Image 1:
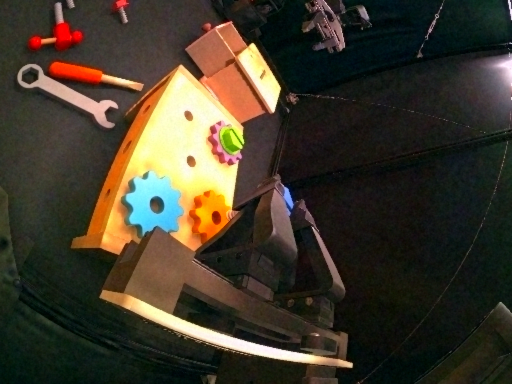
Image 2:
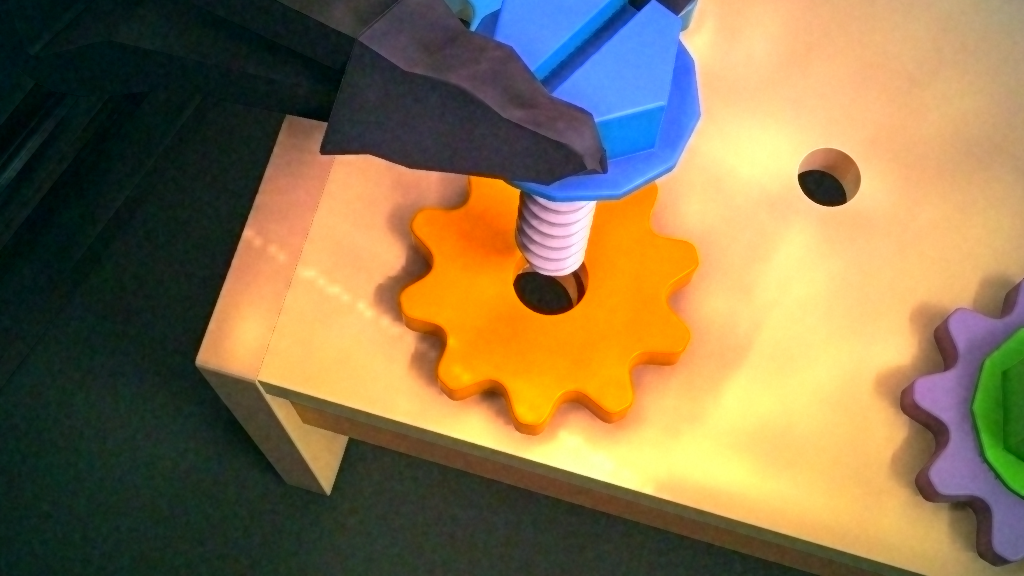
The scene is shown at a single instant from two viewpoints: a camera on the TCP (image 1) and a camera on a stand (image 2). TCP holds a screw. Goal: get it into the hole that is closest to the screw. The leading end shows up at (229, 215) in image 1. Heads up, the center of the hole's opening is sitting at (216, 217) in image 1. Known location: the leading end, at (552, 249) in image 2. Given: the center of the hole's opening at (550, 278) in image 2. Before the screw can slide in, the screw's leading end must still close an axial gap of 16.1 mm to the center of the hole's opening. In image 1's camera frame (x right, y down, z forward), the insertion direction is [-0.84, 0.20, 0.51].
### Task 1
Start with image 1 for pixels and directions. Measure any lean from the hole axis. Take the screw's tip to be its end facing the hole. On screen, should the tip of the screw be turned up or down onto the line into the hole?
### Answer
up
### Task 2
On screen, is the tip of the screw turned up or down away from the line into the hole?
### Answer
down
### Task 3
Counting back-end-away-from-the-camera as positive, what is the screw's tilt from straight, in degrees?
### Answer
-8 degrees
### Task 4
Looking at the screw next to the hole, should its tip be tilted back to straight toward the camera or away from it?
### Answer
Its tip should be tilted back toward the camera.
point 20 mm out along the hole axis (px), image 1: (233, 214)
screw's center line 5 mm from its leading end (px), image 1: (233, 214)
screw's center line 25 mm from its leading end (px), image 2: (566, 175)
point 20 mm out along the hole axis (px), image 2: (554, 242)
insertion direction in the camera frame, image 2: [-0.01, 0.29, 0.96]
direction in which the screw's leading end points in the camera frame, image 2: [-0.06, 0.43, 0.90]
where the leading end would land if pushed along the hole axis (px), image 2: (548, 278)
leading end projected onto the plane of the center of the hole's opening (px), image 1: (216, 218)
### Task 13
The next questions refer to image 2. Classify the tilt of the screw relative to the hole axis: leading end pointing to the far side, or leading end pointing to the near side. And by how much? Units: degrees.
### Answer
9° to the near side
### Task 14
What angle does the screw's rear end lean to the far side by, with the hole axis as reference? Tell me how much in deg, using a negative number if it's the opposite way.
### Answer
9
